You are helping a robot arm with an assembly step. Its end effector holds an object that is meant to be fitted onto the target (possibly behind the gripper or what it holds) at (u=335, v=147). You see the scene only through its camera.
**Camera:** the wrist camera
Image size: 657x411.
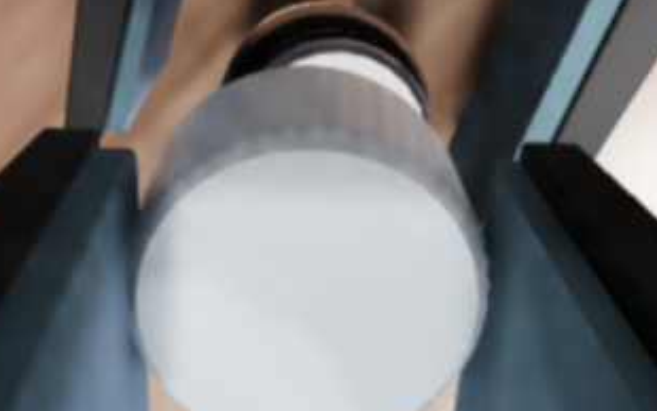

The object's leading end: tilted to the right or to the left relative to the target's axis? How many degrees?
0°

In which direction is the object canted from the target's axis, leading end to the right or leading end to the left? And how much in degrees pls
0°

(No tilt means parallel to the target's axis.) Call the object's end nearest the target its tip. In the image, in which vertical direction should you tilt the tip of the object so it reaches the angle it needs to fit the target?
Down

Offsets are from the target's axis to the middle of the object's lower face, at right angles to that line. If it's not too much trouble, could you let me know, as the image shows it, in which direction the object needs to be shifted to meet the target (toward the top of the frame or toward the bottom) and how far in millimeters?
Toward the top of the frame, 5.3 mm

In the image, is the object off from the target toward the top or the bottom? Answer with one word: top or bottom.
bottom
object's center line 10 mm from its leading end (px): (304, 271)
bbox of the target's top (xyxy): [244, 52, 427, 235]
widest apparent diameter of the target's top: 186 px
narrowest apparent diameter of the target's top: 179 px

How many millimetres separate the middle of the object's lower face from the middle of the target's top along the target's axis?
Hard to tell when looking along the axis: probably 3 to 14 mm. A side view would settle it.
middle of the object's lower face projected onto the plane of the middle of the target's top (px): (301, 202)
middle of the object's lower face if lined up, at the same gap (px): (339, 158)
